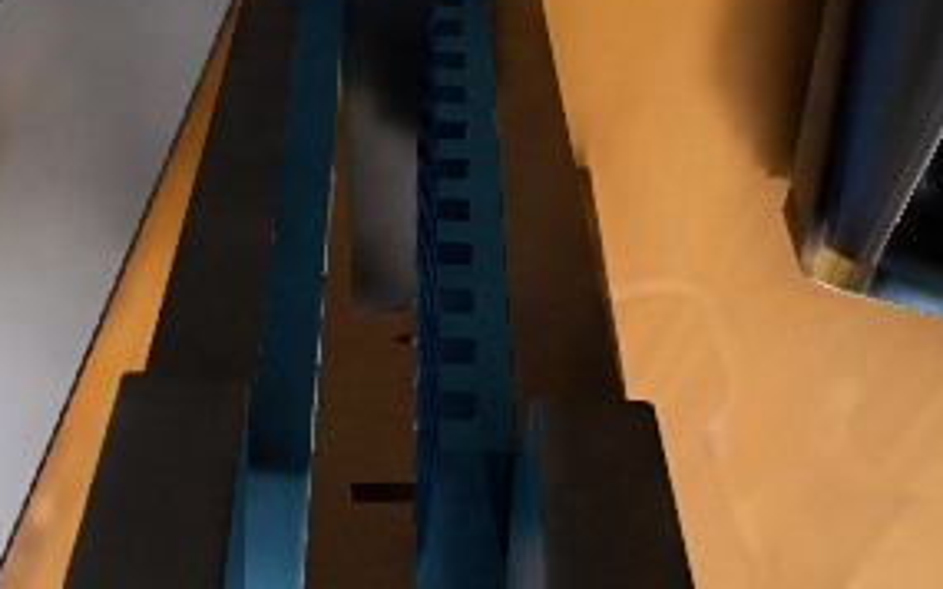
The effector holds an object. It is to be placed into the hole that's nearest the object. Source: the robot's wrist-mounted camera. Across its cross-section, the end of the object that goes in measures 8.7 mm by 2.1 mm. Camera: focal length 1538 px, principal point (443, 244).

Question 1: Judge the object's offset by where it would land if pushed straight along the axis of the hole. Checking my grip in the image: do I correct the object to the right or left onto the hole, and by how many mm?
Right, 1 mm
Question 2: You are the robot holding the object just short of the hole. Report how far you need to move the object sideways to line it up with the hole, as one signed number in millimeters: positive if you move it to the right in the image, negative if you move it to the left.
+1 mm
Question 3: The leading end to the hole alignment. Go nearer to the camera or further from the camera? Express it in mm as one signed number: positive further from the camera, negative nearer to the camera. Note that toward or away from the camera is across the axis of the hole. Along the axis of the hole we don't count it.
+3
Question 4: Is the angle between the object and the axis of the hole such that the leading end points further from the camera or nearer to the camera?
Further
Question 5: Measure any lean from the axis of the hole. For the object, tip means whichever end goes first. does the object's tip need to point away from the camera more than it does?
no
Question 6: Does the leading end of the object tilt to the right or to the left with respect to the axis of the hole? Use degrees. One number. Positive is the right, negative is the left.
-4.2
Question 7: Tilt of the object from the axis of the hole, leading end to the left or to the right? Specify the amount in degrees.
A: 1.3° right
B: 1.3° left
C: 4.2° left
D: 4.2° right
C
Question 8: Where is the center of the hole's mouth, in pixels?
(398, 492)
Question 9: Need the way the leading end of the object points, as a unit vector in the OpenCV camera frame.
[-0.07, 0.79, 0.61]
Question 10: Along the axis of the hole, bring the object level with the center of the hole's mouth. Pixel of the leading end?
(390, 513)
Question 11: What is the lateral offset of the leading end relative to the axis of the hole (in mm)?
3 mm
